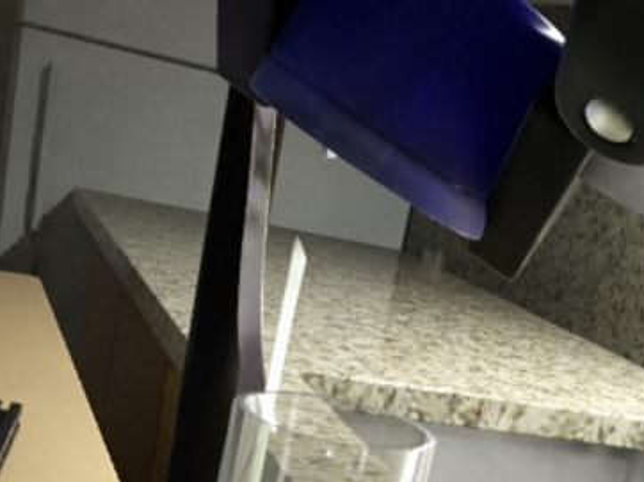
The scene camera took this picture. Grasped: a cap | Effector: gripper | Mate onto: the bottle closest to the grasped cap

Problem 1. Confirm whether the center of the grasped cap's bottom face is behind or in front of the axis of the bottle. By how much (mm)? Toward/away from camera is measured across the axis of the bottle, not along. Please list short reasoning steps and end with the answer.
Leading end at (367, 164), bottle at (335, 419)
Gap along the axis ≈ 30.6 mm
Pushed straight on, it lands at (318, 420)
Its miss has a component of 3.8 px toward the viewer
Scale that way ≈ 1.87 px/mm
Offset = 3.8 / 1.87 = 2.0 mm
Answer: 2.0 mm in front
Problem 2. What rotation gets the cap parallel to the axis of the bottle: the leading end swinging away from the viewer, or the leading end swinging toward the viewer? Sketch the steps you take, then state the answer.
If it were straight, the cap would be seen about 89° from end-on
It's seen about 86° from end-on
Its rear end leans 89 - 86 = 3° toward the viewer, so its leading end points away from the viewer
Answer: Toward
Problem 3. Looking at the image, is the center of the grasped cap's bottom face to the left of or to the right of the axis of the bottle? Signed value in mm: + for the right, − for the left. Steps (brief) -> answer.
Leading end at (367, 164), bottle at (335, 419)
Gap along the axis ≈ 30.6 mm
Pushed straight on, it lands at (318, 420)
Its miss has a component of 17.2 px to the left
Scale that way ≈ 8.26 px/mm
Offset = 17.2 / 8.26 = 2.1 mm
Answer: -2.1
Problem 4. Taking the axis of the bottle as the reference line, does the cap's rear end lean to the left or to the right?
Right
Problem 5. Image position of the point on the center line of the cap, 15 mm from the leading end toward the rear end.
(438, 48)
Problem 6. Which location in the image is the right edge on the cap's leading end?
(478, 239)
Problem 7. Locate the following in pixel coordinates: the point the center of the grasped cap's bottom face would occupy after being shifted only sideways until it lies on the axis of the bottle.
(384, 168)
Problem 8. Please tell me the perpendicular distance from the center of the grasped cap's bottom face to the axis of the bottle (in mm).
2.9
